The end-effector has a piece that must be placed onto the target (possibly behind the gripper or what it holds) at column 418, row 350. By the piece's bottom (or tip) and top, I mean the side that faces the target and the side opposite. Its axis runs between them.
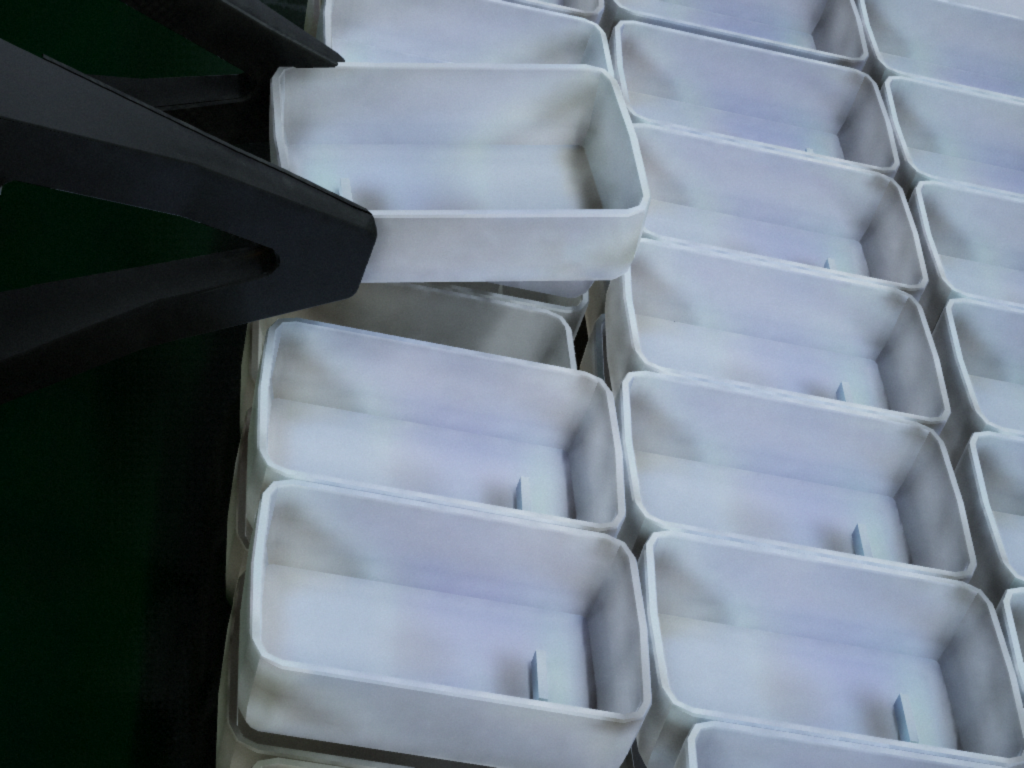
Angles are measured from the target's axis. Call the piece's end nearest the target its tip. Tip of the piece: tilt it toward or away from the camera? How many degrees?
Toward, 6.8°
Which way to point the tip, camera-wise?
Toward the camera.
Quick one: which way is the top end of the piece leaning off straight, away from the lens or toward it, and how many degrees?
Toward the lens, 6.8°
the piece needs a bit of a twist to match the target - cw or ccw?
cw
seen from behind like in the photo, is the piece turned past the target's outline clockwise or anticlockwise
anticlockwise
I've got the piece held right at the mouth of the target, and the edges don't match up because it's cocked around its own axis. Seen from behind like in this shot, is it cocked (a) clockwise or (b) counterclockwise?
b
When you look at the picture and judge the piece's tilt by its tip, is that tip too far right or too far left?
The tip is too far right.
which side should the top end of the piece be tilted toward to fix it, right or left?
right
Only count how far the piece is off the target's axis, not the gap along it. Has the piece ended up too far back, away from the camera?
No
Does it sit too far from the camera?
No.
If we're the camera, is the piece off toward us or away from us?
toward us
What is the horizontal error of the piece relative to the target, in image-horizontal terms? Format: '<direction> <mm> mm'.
left 1.8 mm
